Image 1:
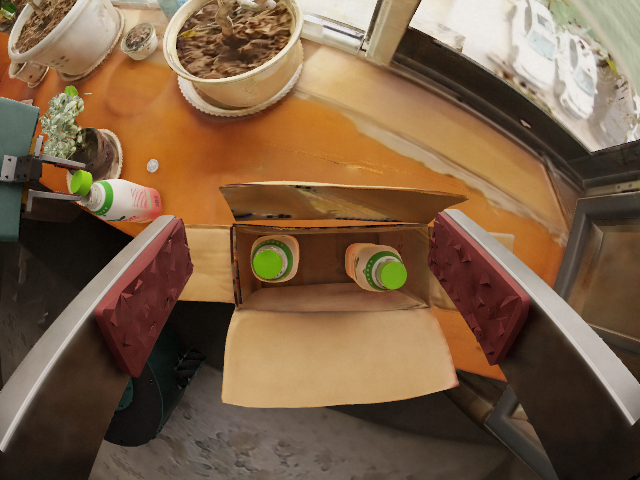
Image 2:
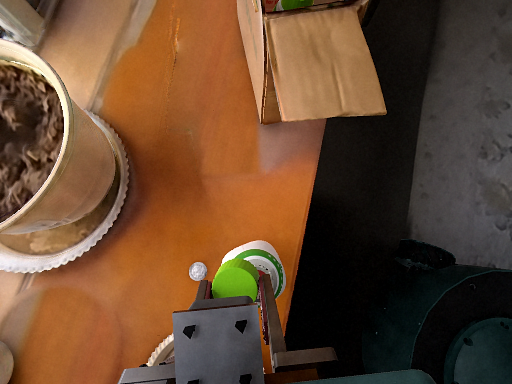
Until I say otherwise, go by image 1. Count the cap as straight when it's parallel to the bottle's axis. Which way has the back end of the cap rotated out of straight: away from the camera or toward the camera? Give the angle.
Away from the camera, 15°
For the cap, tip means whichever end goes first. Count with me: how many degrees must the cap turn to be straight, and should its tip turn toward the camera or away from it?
15 degrees, away from the camera.
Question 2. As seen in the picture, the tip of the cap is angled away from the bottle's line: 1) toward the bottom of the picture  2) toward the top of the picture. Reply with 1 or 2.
1
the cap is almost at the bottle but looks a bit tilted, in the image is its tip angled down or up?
its tip is angled down.
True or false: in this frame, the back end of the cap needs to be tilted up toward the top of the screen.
False
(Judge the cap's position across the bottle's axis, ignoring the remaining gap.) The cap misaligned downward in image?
No
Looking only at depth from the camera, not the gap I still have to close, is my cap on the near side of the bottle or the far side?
It's on the near side.
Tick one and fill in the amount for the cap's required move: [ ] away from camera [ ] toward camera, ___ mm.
Away from camera, 3.9 mm
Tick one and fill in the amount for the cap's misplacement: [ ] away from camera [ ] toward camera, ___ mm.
Toward camera, 3.9 mm
